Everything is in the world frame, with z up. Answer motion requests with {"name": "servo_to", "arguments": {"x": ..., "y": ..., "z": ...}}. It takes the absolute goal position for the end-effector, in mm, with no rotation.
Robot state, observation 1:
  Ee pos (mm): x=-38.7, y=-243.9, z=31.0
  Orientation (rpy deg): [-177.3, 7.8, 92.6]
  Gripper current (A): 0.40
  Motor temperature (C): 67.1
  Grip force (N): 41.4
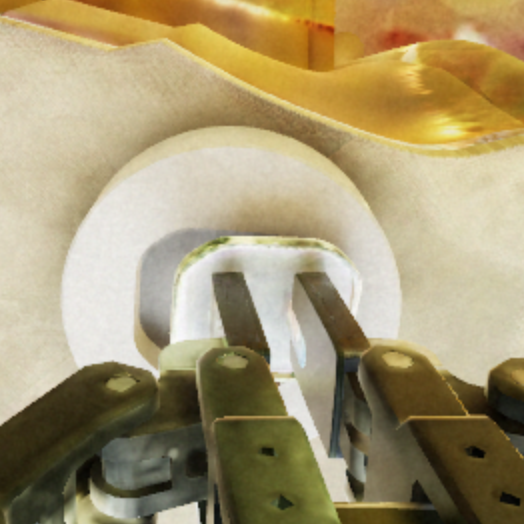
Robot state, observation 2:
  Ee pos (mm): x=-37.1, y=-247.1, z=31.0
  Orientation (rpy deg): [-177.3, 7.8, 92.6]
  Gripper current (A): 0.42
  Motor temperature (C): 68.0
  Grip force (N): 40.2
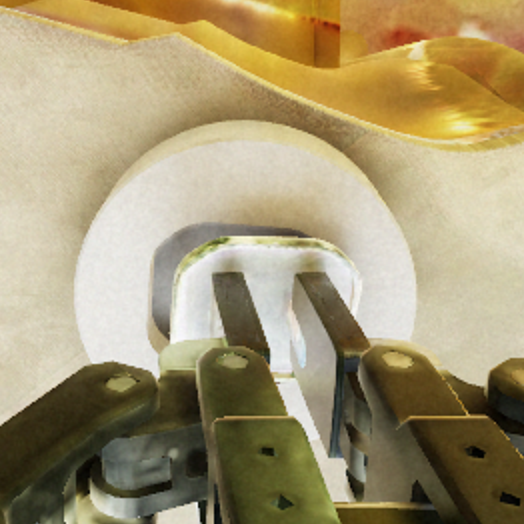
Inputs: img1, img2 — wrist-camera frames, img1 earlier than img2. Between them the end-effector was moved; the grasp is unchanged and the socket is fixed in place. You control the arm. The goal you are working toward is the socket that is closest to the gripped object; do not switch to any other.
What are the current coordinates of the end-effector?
x=-37.1, y=-247.1, z=31.0
